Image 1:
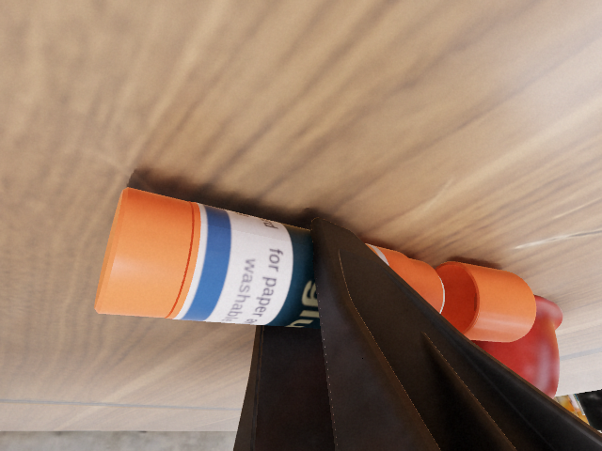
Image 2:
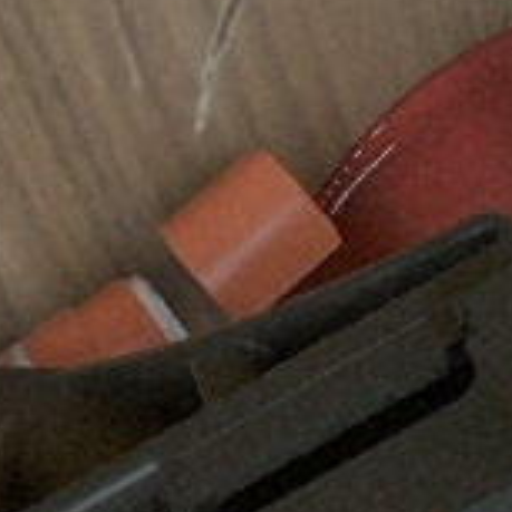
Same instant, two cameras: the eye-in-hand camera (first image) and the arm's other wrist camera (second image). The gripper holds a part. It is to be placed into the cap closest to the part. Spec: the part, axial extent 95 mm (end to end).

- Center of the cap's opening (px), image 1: (448, 298)
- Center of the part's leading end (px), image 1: (419, 295)
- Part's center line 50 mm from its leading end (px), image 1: (296, 276)
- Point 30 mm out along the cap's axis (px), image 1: (374, 289)
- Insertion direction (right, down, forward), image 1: [0.93, 0.17, 0.33]
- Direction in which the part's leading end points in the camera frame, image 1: [0.84, 0.21, 0.50]
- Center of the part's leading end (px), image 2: (167, 313)
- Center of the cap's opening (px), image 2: (200, 277)
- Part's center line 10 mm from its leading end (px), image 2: (128, 342)
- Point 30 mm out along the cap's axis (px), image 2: (88, 374)
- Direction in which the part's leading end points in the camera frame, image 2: [0.81, -0.57, 0.11]
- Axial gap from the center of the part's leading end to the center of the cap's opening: 10.0 mm
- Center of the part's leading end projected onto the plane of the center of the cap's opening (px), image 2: (204, 281)
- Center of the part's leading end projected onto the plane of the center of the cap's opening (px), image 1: (442, 298)

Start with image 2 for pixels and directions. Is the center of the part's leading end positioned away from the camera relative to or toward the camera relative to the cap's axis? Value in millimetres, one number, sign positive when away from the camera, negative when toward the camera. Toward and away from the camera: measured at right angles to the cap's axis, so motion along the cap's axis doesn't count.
2.5

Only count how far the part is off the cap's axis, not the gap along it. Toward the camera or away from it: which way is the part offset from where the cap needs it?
Away

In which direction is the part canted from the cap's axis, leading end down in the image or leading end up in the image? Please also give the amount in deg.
Down, 5°

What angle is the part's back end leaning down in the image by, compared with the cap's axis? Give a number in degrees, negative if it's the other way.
-5

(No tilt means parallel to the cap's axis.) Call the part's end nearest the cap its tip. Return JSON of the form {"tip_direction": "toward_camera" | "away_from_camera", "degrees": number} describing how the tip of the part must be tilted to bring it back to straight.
{"tip_direction": "toward_camera", "degrees": 10}

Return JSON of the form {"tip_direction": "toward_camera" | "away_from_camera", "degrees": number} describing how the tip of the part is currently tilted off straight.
{"tip_direction": "away_from_camera", "degrees": 10}
